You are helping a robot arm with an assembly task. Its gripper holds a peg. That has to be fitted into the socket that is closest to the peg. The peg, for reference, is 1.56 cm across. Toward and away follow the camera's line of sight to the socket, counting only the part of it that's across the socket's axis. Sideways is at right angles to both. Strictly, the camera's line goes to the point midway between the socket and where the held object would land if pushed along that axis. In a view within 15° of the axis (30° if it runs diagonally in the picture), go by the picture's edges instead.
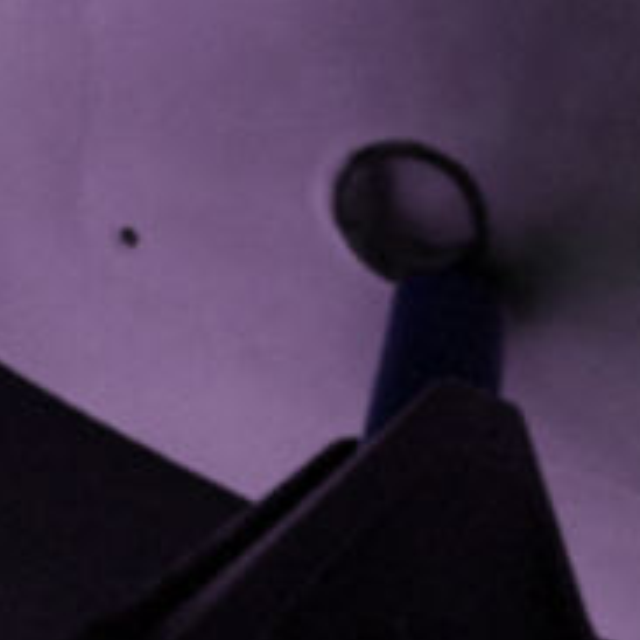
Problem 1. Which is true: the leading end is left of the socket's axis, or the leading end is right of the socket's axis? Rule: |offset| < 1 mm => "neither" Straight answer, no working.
right
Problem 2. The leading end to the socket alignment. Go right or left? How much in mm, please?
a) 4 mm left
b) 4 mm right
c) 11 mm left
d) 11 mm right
c
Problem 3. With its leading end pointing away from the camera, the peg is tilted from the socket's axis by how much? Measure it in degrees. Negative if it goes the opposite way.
-4
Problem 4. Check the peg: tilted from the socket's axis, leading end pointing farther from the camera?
no
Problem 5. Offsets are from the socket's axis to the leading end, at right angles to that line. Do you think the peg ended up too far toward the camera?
No
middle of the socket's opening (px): (409, 217)
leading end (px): (450, 308)
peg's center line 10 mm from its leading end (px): (441, 364)
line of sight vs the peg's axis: 45°
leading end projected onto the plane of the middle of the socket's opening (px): (456, 298)
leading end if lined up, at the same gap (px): (402, 226)
